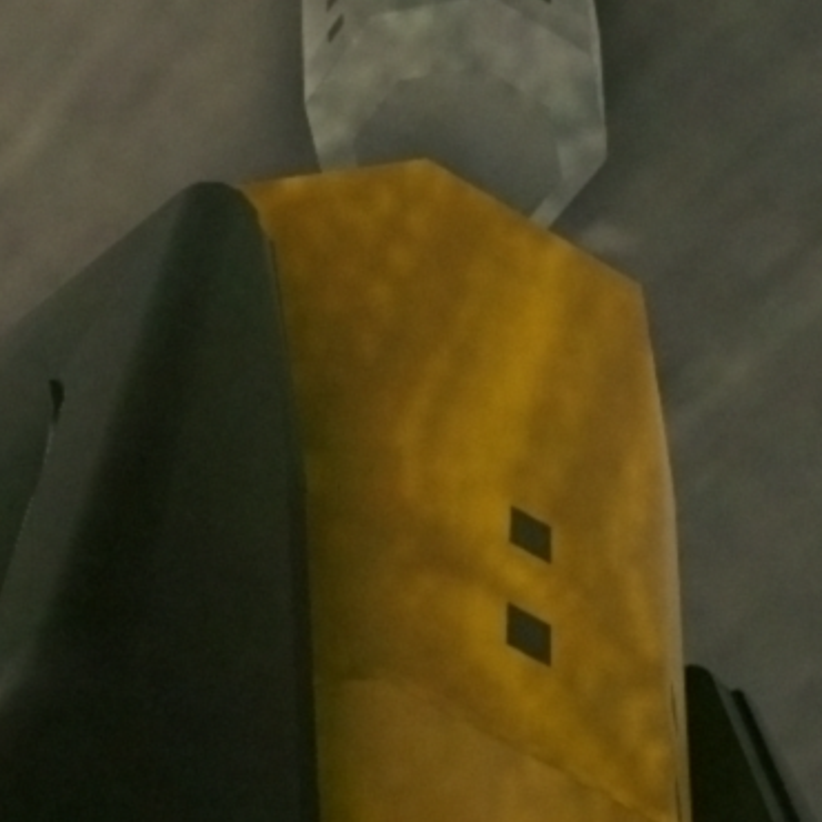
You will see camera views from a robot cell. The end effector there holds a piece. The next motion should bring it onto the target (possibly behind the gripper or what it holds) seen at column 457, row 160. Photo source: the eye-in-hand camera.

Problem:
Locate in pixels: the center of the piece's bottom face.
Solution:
(363, 411)
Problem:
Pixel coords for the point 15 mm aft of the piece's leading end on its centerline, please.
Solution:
(334, 682)
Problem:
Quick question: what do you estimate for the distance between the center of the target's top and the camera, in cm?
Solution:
9.1 cm
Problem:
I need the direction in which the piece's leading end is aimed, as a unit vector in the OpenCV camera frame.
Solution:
[0.13, -0.54, 0.83]
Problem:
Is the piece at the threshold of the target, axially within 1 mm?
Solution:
no
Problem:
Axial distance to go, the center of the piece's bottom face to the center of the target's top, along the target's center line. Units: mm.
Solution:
20.0 mm
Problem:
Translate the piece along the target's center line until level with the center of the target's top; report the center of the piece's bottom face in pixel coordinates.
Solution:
(373, 178)
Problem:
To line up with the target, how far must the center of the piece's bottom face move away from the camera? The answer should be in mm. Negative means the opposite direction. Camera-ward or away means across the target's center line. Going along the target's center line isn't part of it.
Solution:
-1.1
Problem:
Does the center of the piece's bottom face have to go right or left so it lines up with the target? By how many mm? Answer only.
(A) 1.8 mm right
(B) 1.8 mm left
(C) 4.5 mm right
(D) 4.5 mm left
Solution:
C
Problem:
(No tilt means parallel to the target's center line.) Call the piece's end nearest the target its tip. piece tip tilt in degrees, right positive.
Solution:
2.6
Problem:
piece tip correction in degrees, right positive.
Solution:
-2.6
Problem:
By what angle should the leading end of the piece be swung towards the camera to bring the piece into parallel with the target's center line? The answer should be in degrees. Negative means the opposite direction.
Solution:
-2.5
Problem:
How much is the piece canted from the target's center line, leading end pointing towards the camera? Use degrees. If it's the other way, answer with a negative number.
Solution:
2.5
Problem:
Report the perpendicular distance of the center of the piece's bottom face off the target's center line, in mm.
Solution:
4.6 mm
